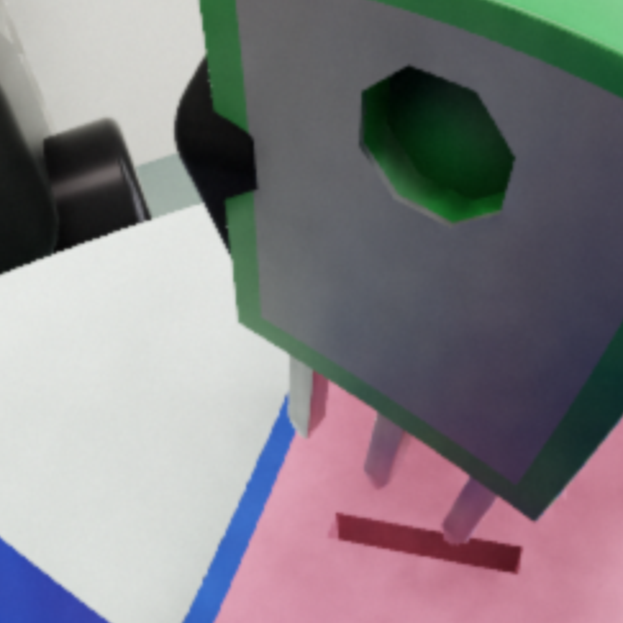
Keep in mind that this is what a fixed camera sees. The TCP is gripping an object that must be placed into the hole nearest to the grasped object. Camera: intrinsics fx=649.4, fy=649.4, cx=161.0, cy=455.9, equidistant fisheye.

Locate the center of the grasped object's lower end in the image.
(376, 484)

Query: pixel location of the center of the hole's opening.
(424, 542)

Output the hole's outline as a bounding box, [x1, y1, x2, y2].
[328, 516, 521, 571]

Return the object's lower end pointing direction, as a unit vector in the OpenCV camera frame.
[0.16, 0.47, 0.87]

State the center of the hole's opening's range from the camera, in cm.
8.3 cm

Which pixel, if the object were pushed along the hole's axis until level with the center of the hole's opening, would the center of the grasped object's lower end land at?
(378, 549)

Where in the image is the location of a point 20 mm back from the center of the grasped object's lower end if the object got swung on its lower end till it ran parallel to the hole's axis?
(367, 341)

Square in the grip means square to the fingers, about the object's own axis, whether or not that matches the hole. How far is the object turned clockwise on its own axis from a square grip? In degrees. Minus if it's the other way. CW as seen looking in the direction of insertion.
+15

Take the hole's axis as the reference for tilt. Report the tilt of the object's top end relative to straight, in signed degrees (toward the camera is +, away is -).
+12°

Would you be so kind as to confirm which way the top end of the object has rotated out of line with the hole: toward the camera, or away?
Toward

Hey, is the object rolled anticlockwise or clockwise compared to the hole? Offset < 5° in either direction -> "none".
Clockwise

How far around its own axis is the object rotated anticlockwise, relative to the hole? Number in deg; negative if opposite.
-21

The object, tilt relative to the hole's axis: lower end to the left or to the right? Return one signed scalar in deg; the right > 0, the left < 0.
-10
